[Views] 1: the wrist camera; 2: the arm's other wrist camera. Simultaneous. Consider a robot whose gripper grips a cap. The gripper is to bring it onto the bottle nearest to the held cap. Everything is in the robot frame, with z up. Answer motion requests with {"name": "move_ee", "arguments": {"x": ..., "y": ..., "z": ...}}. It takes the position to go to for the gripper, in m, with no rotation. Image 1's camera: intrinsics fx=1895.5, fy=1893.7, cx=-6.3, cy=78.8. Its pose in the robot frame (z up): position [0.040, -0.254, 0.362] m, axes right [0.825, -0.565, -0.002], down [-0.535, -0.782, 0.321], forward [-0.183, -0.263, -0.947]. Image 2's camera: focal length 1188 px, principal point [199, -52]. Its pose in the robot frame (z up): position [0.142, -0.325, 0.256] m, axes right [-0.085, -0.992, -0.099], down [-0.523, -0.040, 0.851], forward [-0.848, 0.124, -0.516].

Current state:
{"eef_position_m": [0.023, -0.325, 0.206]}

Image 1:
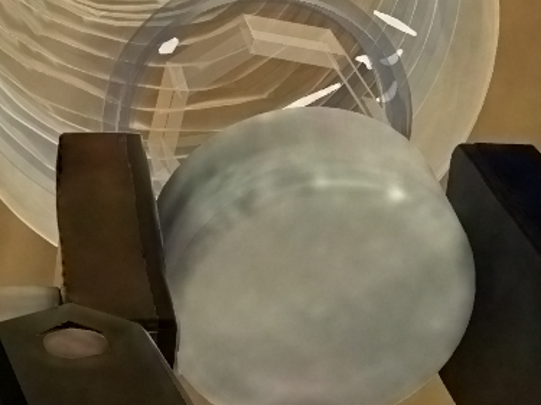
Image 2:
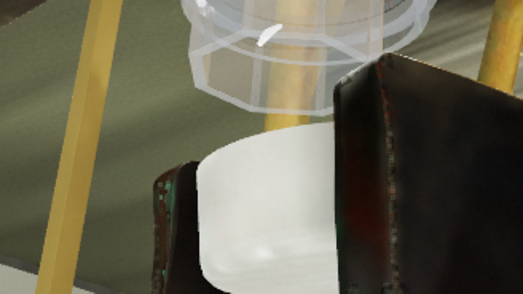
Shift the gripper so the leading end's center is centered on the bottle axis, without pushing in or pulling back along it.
{"name": "move_ee", "arguments": {"x": 0.025, "y": -0.321, "z": 0.206}}
